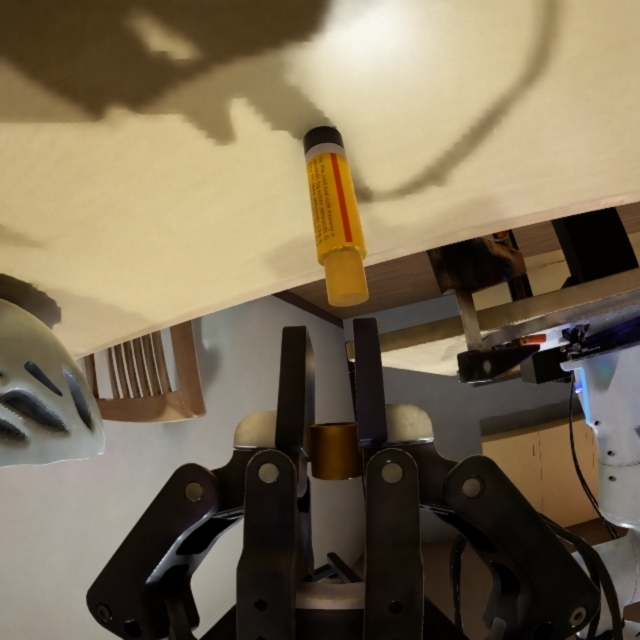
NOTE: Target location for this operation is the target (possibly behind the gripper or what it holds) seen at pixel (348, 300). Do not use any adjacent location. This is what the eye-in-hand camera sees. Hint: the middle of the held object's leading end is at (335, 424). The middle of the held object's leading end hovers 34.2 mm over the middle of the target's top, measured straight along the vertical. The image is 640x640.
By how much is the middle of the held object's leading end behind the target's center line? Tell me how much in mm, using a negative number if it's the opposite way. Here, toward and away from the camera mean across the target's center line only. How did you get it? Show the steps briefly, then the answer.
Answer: Leading end at (335, 424), target at (348, 300)
Gap along the axis ≈ 34.2 mm
Pushed straight on, it lands at (322, 311)
Its miss has a component of 8.0 px away from the viewer
Scale that way ≈ 1.0 px/mm
Offset = 8.0 / 1.0 = 8.0 mm
Final answer: 8.0

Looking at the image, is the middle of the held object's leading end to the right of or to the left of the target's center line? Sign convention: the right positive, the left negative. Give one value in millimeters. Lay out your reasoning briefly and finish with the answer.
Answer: Leading end at (335, 424), target at (348, 300)
Gap along the axis ≈ 34.2 mm
Pushed straight on, it lands at (322, 311)
Its miss has a component of 28.0 px to the left
Scale that way ≈ 3.37 px/mm
Offset = 28.0 / 3.37 = 8.3 mm
Final answer: -8.3

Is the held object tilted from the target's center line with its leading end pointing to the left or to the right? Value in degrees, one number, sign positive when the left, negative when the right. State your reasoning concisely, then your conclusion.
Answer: Leading end at (335, 424)
10 mm back along its center line: (337, 457)
If it were straight, that would be at (339, 457)
The difference has a component of 2.4 px to the left
At about 3.43 px/mm, that's 2.4 / 3.43 = 0.7 mm
Its rear end leans asin(0.7 / 10) = 4° that way, so its leading end points to the right
Final answer: -4
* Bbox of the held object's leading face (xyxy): [309, 421, 361, 426]
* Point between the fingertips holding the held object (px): (332, 339)
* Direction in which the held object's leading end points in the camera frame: [-0.04, -0.97, 0.26]
